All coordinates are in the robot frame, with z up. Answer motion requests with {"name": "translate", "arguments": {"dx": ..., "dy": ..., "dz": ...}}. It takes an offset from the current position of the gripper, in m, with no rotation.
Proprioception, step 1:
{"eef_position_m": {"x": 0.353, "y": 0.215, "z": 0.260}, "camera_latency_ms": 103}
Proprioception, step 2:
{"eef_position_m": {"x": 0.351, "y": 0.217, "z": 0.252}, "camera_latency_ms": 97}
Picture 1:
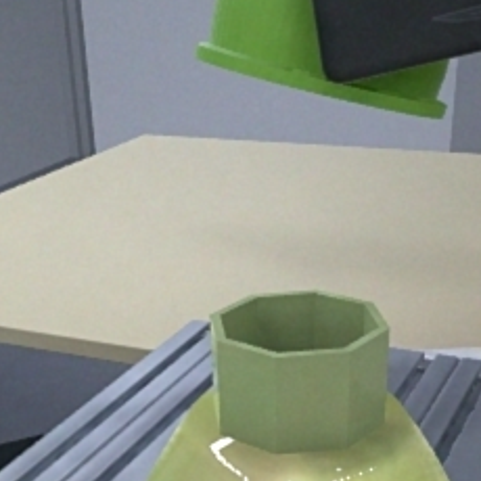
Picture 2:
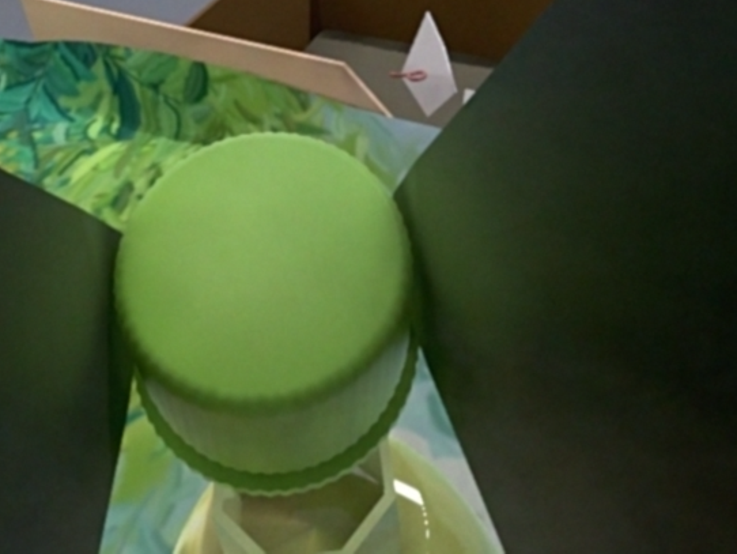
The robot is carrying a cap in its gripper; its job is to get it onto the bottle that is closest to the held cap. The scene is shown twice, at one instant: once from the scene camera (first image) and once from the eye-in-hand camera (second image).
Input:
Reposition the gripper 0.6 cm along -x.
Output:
{"name": "translate", "arguments": {"dx": -0.006, "dy": 0.000, "dz": 0.000}}
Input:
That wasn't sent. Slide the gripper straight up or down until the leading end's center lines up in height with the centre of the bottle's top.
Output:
{"name": "translate", "arguments": {"dx": 0.000, "dy": 0.000, "dz": -0.032}}
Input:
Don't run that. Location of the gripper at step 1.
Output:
{"x": 0.353, "y": 0.215, "z": 0.260}
